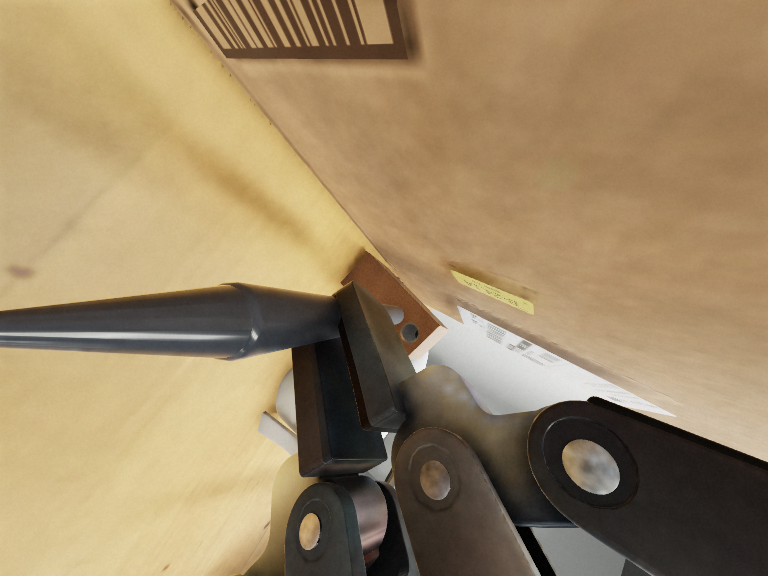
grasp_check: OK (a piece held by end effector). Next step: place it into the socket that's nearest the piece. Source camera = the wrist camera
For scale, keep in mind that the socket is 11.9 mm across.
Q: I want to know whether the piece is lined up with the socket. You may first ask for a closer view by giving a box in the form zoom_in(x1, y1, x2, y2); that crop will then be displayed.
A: zoom_in(340, 270, 440, 370)
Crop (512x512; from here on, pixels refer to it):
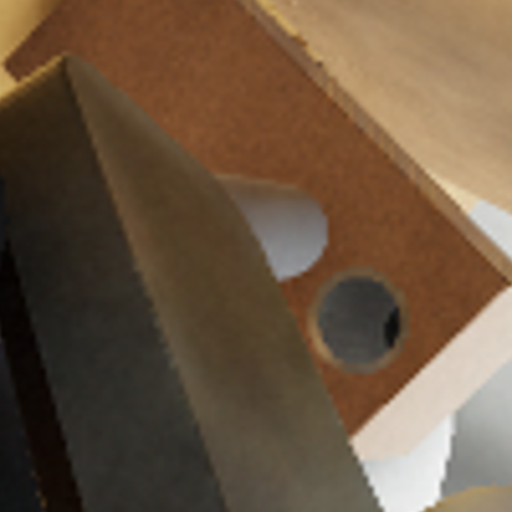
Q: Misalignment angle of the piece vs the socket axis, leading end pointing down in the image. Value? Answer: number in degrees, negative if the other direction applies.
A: -5
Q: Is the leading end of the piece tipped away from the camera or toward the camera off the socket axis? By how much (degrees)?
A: Away, 11°
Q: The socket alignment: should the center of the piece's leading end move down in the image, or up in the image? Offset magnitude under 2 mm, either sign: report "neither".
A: Down
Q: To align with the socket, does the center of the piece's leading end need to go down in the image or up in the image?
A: Down
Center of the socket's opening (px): (358, 320)
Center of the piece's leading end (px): (283, 230)
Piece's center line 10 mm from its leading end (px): (266, 230)
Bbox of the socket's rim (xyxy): [317, 277, 400, 364]
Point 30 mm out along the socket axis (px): (285, 303)
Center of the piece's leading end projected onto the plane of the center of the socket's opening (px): (362, 260)
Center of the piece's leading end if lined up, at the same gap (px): (278, 301)
